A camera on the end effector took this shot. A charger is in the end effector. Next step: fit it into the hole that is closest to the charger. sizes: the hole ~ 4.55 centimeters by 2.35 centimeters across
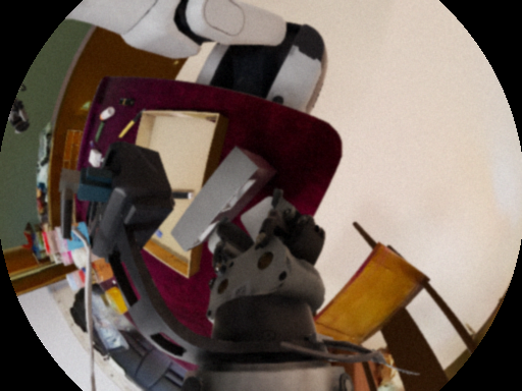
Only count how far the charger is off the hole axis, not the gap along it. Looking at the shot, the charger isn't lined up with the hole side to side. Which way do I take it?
Left
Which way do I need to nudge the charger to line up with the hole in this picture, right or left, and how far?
Left, 6.2 mm
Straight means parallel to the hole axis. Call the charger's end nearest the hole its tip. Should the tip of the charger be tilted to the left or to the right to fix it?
The tip should be tilted to the left.
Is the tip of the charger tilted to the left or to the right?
The tip is tilted to the right.
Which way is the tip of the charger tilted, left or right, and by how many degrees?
Right, 10 degrees
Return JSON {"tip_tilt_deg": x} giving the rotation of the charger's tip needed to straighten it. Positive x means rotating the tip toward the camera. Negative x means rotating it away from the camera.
{"tip_tilt_deg": 10}
